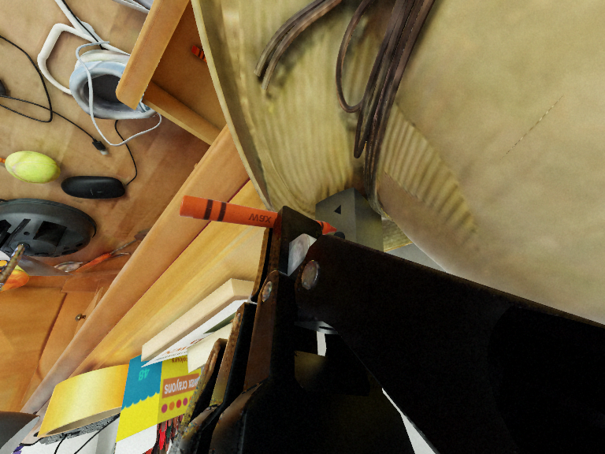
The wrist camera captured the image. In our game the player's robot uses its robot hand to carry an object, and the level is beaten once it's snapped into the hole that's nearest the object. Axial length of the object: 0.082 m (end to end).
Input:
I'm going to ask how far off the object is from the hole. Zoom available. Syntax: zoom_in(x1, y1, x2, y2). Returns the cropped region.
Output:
zoom_in(290, 190, 390, 290)
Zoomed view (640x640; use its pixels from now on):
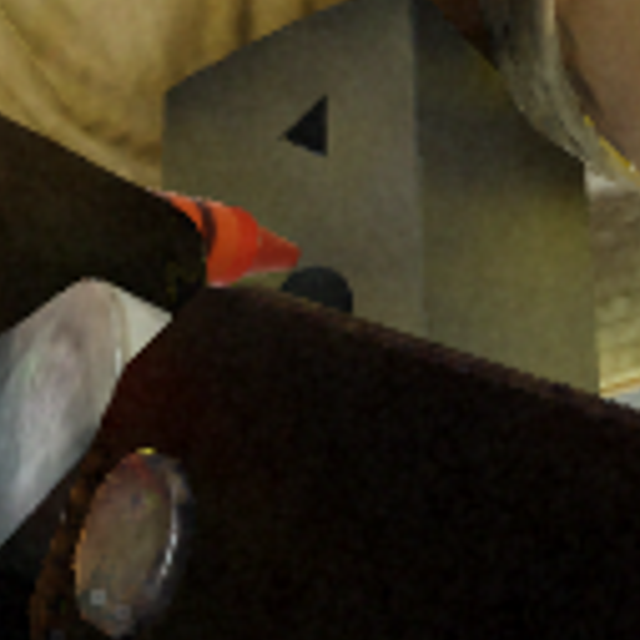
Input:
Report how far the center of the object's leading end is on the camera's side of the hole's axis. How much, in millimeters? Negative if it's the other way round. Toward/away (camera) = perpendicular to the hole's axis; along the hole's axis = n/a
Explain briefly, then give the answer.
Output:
Leading end at (292, 257), hole at (312, 306)
Gap along the axis ≈ 7.8 mm
Pushed straight in, it lands at (340, 269)
Its miss has a component of 19.5 px towards the camera
Scale that way ≈ 7.91 px/mm
Offset = 19.5 / 7.91 = 2.5 mm
Answer: 2.5
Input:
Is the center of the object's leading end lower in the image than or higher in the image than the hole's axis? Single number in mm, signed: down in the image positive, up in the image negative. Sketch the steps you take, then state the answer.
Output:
Leading end at (292, 257), hole at (312, 306)
Gap along the axis ≈ 7.8 mm
Pushed straight in, it lands at (340, 269)
Its miss has a component of 42.4 px up in the image
Scale that way ≈ 9.83 px/mm
Offset = 42.4 / 9.83 = 4.3 mm
Answer: -4.3
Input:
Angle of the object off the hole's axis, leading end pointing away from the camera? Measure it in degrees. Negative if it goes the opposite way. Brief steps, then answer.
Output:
If it were straight, the object would be seen about 40° from end-on
It's seen about 38° from end-on
Its rear end leans 40 - 38 = 2° towards the camera, so its leading end points away from the camera
Answer: 2
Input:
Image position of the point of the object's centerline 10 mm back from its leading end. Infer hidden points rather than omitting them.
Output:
(224, 246)
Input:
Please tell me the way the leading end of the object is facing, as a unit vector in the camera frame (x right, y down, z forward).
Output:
[0.74, 0.11, 0.67]
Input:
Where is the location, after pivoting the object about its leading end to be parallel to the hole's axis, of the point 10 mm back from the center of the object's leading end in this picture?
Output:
(222, 239)
